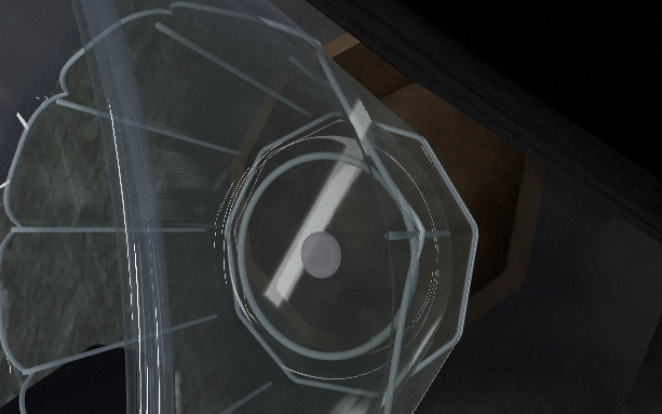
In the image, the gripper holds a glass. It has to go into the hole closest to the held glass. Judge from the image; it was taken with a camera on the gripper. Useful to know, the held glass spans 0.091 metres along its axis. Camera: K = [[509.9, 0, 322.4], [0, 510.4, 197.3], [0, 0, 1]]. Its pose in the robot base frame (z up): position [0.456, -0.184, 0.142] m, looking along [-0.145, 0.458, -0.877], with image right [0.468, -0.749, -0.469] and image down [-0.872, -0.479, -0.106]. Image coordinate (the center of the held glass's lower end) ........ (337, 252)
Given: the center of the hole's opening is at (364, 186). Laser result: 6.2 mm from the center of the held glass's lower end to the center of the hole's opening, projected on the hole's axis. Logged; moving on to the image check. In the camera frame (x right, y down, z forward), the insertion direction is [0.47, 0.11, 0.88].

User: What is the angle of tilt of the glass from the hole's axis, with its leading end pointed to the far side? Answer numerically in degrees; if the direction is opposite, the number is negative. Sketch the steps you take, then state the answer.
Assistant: Leading end at (337, 252)
50 mm back along its center line: (172, 273)
If it were straight, that would be at (180, 248)
The difference has a component of 3.6 px to the far side
At about 5.34 px/mm, that's 3.6 / 5.34 = 0.7 mm
Its tail end leans asin(0.7 / 50) = 1° that way, so its leading end points to the near side
Answer: -1

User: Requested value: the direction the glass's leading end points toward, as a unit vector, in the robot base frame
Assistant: [0.08, 0.01, -1.00]

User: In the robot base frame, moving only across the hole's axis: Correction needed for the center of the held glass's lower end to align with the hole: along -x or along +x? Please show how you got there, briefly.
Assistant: Move toward the bottom of the picture ≈ -16.1 mm, along [-0.93, -0.36, 0.00]
Move to the far side ≈ -1.1 mm, along [-0.36, 0.93, 0.00]
x: -16.1 × -0.93 + -1.1 × -0.36 = 15.4 mm
Answer: +x

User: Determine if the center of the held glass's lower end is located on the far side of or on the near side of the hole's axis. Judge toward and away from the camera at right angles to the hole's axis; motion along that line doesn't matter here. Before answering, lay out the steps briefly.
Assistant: Leading end at (337, 252), hole at (364, 186)
Gap along the axis ≈ 6.2 mm
Pushed straight in, it lands at (349, 252)
Its miss has a component of 4.4 px to the far side
Scale that way ≈ 3.84 px/mm
Offset = 4.4 / 3.84 = 1.1 mm
Answer: Far side

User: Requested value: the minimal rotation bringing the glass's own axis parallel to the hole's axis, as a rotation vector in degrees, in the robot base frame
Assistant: [-1, 4, 0]

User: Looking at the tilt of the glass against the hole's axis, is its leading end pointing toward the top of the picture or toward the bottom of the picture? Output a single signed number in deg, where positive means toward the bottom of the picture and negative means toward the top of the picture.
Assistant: -4

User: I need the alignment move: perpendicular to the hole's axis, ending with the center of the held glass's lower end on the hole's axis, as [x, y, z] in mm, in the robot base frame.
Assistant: [15.4, 4.8, 0.0]

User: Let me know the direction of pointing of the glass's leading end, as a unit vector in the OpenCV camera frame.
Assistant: [0.49, 0.03, 0.87]

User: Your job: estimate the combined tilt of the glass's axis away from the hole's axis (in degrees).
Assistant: 4°
